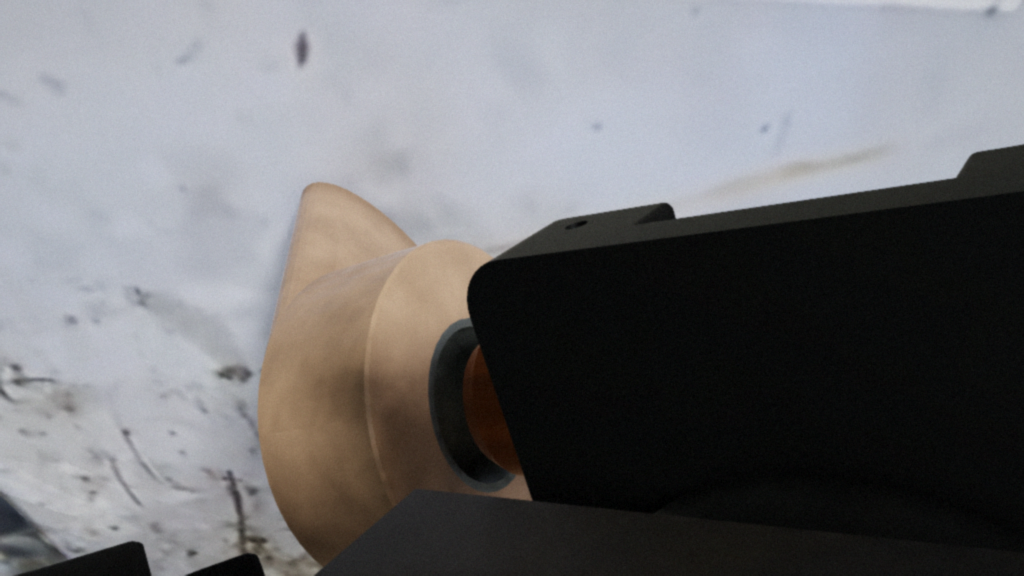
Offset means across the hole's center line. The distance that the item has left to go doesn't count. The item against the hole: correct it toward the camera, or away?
away
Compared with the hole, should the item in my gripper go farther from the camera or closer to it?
It should go farther from the camera.
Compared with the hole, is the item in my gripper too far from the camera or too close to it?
It's too close to the camera.
